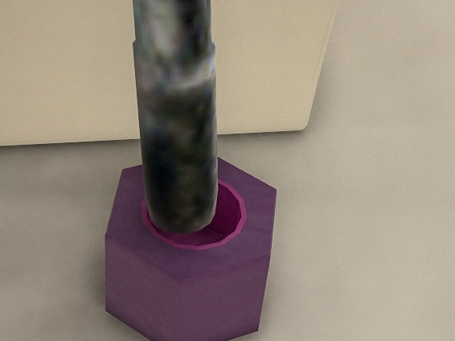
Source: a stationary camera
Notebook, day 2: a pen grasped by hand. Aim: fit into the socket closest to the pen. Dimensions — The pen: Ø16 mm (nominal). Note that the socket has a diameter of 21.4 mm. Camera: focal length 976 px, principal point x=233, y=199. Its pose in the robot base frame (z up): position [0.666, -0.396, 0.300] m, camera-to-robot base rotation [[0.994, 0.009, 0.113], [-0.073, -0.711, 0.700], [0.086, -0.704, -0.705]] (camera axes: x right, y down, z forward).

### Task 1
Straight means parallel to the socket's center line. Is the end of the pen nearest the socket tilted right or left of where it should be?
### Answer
right
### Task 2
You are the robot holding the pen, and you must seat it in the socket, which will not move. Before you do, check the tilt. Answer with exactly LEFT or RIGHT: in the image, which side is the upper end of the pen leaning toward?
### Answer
LEFT
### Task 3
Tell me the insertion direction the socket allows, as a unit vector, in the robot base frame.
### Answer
[0.00, 0.00, -1.00]
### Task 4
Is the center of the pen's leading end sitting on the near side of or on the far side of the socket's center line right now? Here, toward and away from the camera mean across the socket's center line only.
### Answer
Near side
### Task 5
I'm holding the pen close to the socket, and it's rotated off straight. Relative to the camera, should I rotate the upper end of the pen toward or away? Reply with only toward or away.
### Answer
toward
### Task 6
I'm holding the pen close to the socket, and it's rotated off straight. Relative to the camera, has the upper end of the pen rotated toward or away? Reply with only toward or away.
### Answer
away
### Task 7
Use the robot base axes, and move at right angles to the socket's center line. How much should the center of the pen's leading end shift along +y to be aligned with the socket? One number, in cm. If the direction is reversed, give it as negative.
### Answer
0.30
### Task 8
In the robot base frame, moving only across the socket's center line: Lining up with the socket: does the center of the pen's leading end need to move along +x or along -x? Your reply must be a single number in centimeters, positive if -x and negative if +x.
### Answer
-0.27
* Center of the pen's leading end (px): x=182, y=216
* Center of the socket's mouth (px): x=193, y=210
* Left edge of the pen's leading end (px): x=149, y=216
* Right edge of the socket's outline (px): x=241, y=213
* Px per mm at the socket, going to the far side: 3.2
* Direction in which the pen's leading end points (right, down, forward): [0.00, 0.78, 0.62]
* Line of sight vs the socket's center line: 44°
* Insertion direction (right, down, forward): [-0.09, 0.70, 0.71]
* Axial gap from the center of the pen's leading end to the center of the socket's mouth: 0.12 cm
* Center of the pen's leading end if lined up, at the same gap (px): x=194, y=206
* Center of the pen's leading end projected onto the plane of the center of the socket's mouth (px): x=181, y=220
